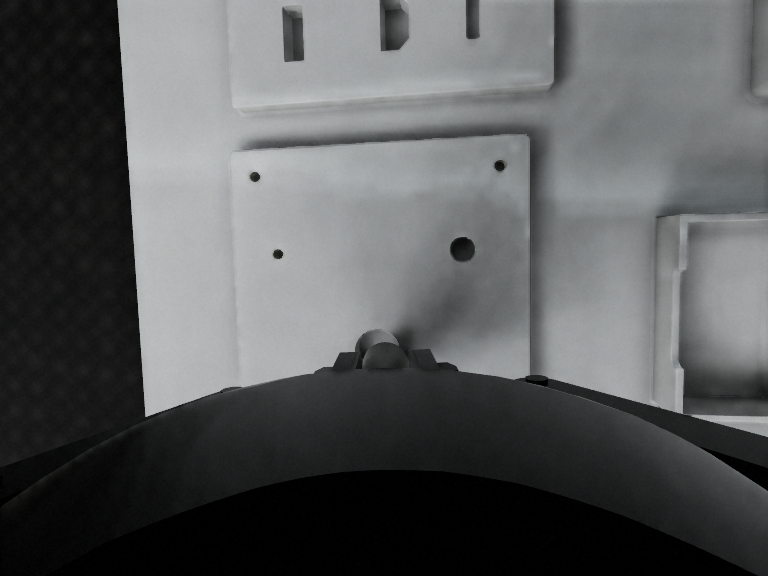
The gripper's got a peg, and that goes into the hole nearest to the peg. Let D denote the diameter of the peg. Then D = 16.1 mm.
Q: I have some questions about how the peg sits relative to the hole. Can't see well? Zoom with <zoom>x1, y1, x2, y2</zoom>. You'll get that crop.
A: <zoom>320, 300, 440, 420</zoom>
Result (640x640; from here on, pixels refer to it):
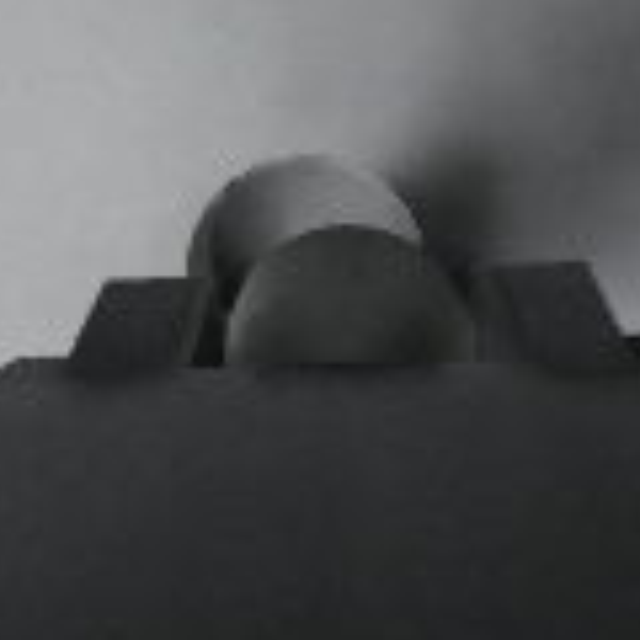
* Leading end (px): [348, 337]
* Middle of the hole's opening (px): [307, 278]
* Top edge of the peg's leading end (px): [348, 222]
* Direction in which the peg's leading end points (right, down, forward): [0.00, -0.16, 0.99]
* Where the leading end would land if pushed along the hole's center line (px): [362, 317]
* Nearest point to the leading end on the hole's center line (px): [292, 297]
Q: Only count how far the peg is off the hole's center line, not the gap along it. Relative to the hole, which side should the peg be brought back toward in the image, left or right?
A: Left
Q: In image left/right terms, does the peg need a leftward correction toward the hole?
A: Yes
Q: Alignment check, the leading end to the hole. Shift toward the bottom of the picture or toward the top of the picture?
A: Up
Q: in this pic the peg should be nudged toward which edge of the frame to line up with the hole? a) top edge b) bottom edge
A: a
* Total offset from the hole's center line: 4.7 mm
